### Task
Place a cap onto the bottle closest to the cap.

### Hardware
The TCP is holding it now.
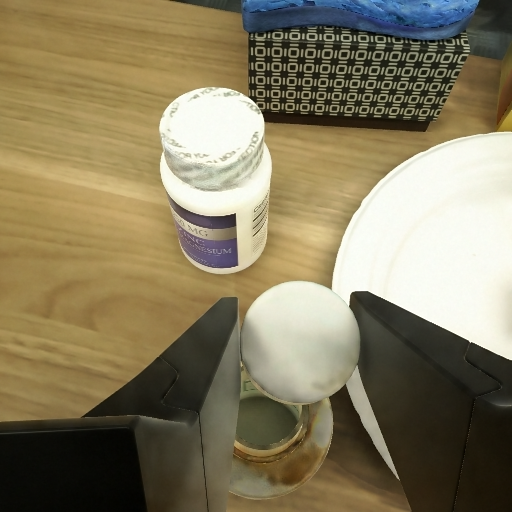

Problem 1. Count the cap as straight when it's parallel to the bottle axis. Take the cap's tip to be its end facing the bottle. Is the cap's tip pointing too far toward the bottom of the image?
No
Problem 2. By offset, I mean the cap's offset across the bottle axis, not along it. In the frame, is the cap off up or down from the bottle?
up
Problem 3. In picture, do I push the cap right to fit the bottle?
No
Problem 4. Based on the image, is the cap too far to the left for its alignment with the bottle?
No
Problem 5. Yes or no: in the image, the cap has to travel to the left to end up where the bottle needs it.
Yes
